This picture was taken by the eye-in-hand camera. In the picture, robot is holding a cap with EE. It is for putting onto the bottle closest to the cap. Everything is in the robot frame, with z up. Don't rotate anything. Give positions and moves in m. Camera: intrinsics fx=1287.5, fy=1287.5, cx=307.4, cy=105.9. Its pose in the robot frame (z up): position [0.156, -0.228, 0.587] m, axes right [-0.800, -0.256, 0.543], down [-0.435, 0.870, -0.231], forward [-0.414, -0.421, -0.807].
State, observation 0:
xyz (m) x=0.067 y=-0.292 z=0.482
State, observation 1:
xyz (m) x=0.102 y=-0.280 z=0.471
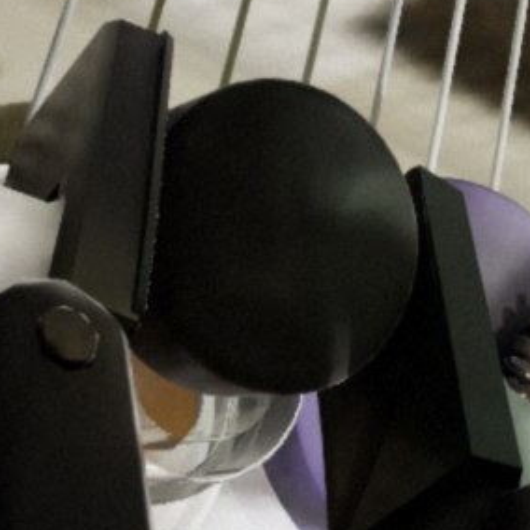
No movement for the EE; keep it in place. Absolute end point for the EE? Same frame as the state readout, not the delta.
x=0.102 y=-0.280 z=0.471
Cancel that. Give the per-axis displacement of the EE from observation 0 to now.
x=0.035 y=0.012 z=-0.011
